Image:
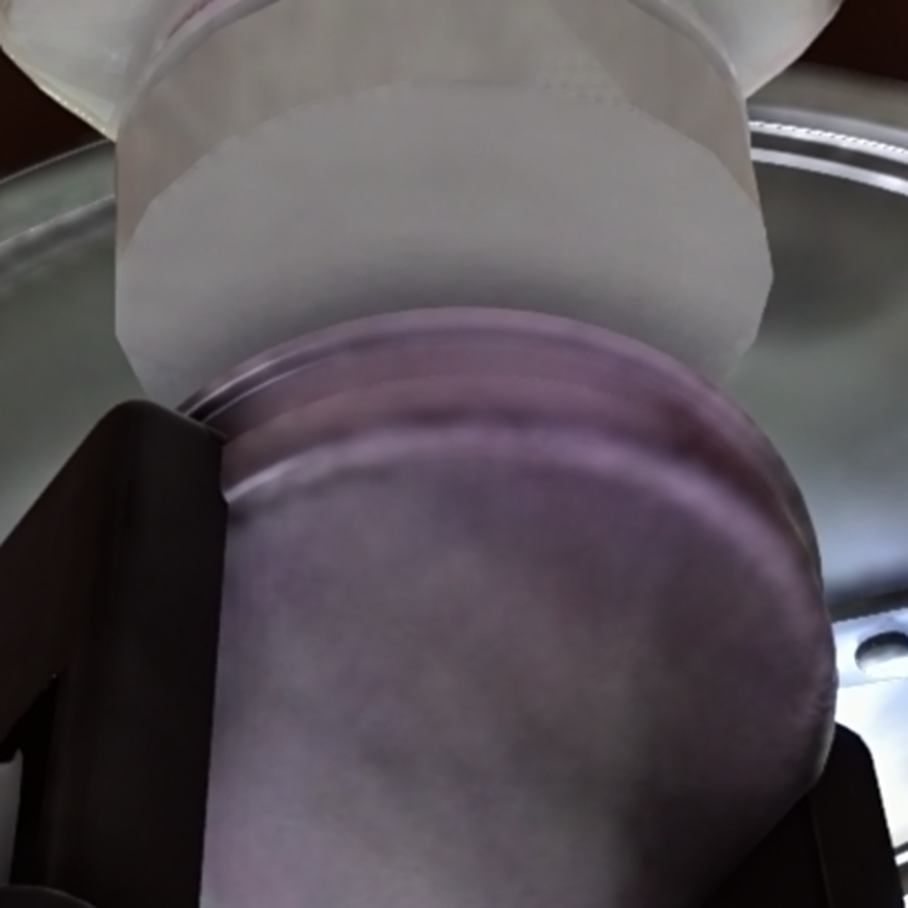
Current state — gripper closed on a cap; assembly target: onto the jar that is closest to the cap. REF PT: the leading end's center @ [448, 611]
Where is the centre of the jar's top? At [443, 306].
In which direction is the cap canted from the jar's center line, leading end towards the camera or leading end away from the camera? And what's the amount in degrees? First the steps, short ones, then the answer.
If it were straight, the cap would be seen about 58° from end-on
It's seen about 40° from end-on
Its tail end leans 58 - 40 = 18° towards the camera, so its leading end points away from the camera
Answer: away, 18°
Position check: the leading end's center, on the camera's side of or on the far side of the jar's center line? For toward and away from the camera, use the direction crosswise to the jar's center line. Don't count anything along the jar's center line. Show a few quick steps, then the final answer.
Leading end at [448, 611], jar at [443, 306]
Gap along the axis ≈ 12.0 mm
Pushed straight on, it lands at [436, 447]
Its miss has a component of 139.8 px away from the camera
Scale that way ≈ 9.99 px/mm
Offset = 139.8 / 9.99 = 14.0 mm
Answer: far side
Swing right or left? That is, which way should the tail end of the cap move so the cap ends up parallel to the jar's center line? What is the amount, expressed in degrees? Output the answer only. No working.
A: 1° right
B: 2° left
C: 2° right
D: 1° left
B
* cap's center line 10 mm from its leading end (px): [464, 725]
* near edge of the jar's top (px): [426, 79]
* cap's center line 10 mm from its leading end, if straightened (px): [460, 760]
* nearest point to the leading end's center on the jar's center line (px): [457, 474]
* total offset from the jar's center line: 14.0 mm
